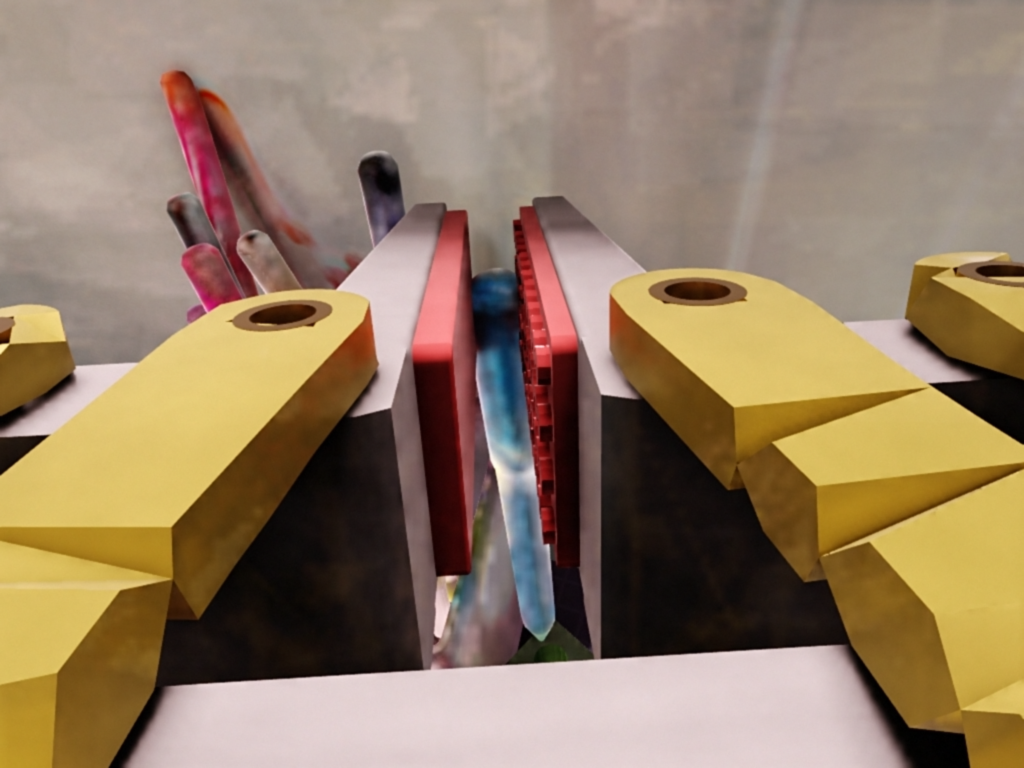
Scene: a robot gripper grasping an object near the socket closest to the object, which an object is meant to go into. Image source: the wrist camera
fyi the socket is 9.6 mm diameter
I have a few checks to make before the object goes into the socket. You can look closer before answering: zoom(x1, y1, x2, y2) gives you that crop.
zoom(500, 560, 640, 700)
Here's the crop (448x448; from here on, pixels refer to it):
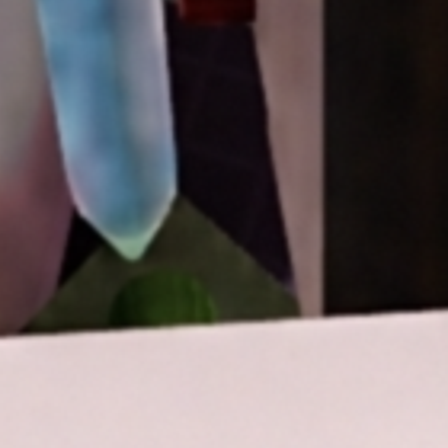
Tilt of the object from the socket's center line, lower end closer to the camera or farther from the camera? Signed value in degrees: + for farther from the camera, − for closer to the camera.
-1
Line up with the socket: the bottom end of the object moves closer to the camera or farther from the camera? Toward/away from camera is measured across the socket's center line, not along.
Closer
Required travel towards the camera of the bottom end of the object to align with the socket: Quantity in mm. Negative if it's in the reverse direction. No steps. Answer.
4.2
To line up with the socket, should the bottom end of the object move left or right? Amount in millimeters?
1.7 mm right
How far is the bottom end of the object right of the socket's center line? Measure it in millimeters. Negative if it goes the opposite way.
-1.7
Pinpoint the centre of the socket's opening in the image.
[163, 324]
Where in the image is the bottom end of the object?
[132, 250]
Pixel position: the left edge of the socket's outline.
[107, 333]
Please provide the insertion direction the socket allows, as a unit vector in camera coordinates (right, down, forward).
[0.09, 0.63, 0.77]
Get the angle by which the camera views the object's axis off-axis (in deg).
22
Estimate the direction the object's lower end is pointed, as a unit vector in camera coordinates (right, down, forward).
[0.08, 0.65, 0.76]
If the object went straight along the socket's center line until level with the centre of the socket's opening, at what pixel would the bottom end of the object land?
[136, 280]
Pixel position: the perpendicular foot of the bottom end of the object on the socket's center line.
[159, 296]
